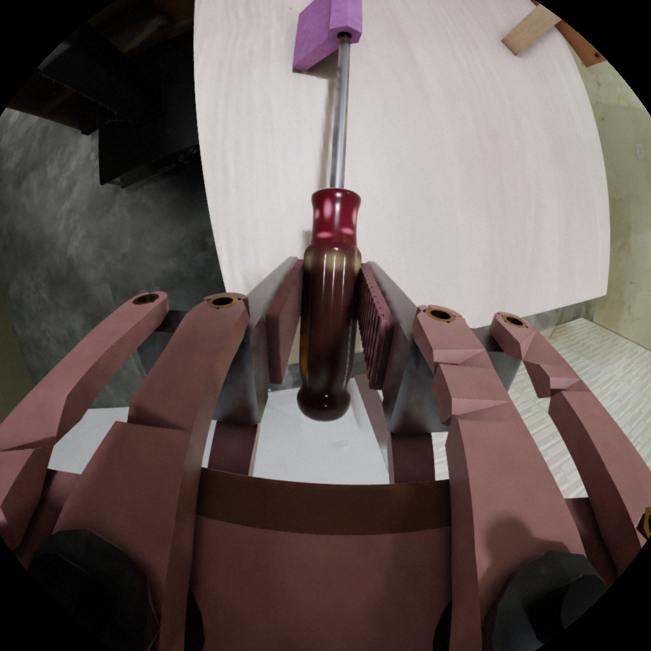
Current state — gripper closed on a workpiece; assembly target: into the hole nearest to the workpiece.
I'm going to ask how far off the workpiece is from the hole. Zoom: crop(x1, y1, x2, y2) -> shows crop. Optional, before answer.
crop(300, 0, 400, 100)
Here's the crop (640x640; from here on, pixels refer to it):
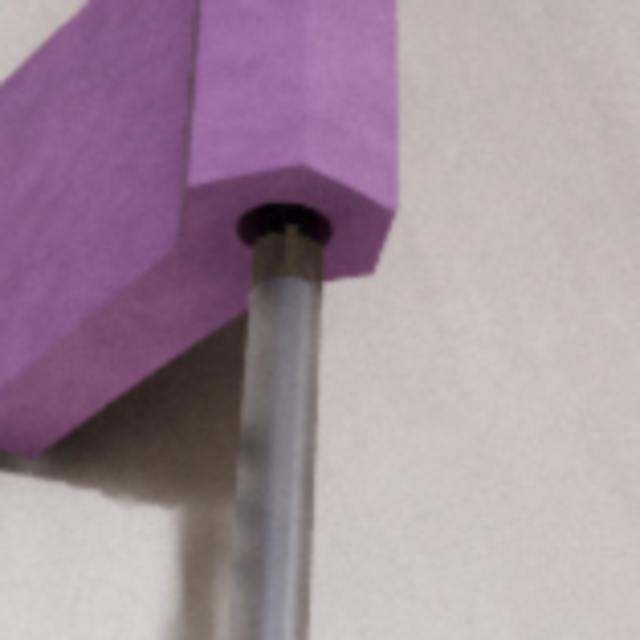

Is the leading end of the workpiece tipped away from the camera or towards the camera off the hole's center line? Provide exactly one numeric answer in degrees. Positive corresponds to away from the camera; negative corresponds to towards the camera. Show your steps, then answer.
Leading end at (289, 238)
30 mm back along its center line: (278, 443)
If it were straight, that would be at (279, 481)
The difference has a component of 33.8 px towards the camera
At about 6.47 px/mm, that's 33.8 / 6.47 = 5.2 mm
Its tail end leans asin(5.2 / 30) = 10° that way, so its leading end points away from the camera
Final answer: 10

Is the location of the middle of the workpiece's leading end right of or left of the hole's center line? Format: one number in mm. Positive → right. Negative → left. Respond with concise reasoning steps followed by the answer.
Leading end at (289, 238), hole at (284, 230)
Gap along the axis ≈ 1.0 mm
Pushed straight in, it lands at (289, 231)
Its miss has a component of 4.8 px right
Scale that way ≈ 12.03 px/mm
Offset = 4.8 / 12.03 = 0.4 mm
Final answer: 0.4

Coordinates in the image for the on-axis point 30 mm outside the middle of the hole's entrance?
(275, 471)

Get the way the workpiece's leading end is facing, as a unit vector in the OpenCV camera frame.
[0.06, -0.99, -0.16]

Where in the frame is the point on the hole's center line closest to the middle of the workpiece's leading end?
(284, 237)
